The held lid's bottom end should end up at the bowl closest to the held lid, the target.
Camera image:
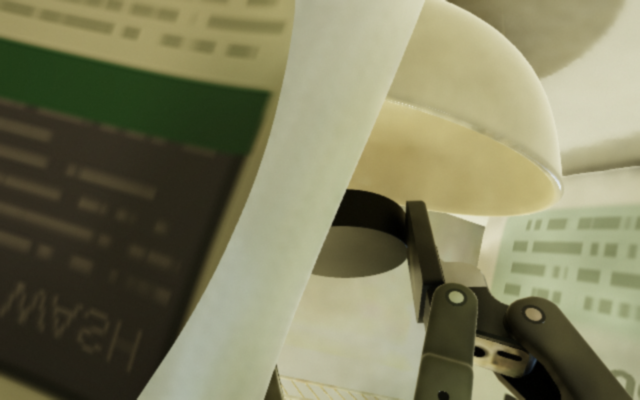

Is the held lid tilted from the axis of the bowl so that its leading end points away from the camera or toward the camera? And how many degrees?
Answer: away, 23 deg
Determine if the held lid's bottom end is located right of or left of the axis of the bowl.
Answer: left
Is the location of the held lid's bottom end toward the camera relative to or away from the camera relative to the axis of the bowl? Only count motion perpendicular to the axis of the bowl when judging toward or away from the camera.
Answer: away
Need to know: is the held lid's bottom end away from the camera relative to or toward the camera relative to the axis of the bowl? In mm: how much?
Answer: away, 8 mm
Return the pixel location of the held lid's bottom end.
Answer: (343, 221)
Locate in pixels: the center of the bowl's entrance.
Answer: (360, 164)
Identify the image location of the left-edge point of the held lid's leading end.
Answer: (282, 217)
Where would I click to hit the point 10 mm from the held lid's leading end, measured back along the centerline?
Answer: (343, 244)
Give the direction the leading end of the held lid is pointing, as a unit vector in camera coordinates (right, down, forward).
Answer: [0.03, -0.86, 0.51]
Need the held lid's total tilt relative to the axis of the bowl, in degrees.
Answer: 26 deg
